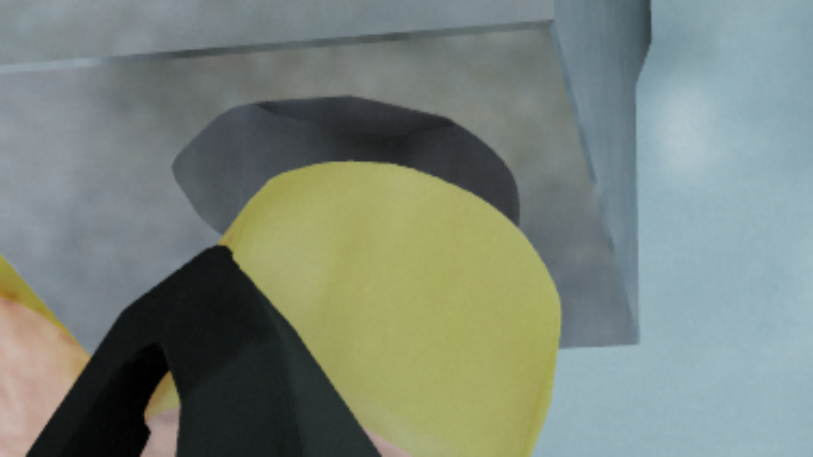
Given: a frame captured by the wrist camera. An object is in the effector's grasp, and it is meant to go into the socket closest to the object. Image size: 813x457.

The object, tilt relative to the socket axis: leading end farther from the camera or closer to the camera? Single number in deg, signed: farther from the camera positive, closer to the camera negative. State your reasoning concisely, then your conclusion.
If it were straight, the object would be seen about 62° from end-on
It's seen about 55° from end-on
Its tail end leans 62 - 55 = 7° closer to the camera, so its leading end points farther from the camera
Answer: 7
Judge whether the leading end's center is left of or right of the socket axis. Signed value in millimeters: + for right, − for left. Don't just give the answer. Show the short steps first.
Leading end at x=405, y=256, socket at x=352, y=190
Gap along the axis ≈ 10.4 mm
Pushed straight in, it lands at x=411, y=173
Its miss has a component of 57.2 px right
Scale that way ≈ 8.95 px/mm
Offset = 57.2 / 8.95 = 6.4 mm
Answer: 6.4
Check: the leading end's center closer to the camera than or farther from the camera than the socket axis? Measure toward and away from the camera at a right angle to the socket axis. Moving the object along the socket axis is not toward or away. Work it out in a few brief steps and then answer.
Leading end at x=405, y=256, socket at x=352, y=190
Gap along the axis ≈ 10.4 mm
Pushed straight in, it lands at x=411, y=173
Its miss has a component of 22.1 px closer to the camera
Scale that way ≈ 4.5 px/mm
Offset = 22.1 / 4.5 = 4.9 mm
Answer: closer
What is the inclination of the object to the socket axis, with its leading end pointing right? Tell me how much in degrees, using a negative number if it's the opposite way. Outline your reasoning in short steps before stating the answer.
Leading end at x=405, y=256
10 mm back along its center line: x=379, y=330
If it were straight, that would be at x=400, y=341
The difference has a component of 21.6 px left
At about 9.61 px/mm, that's 21.6 / 9.61 = 2.2 mm
Its tail end leans asin(2.2 / 10) = 13° that way, so its leading end points right
Answer: 13
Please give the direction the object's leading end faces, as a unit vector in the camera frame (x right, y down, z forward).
[0.26, -0.72, 0.65]
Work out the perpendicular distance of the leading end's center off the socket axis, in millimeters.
8.1
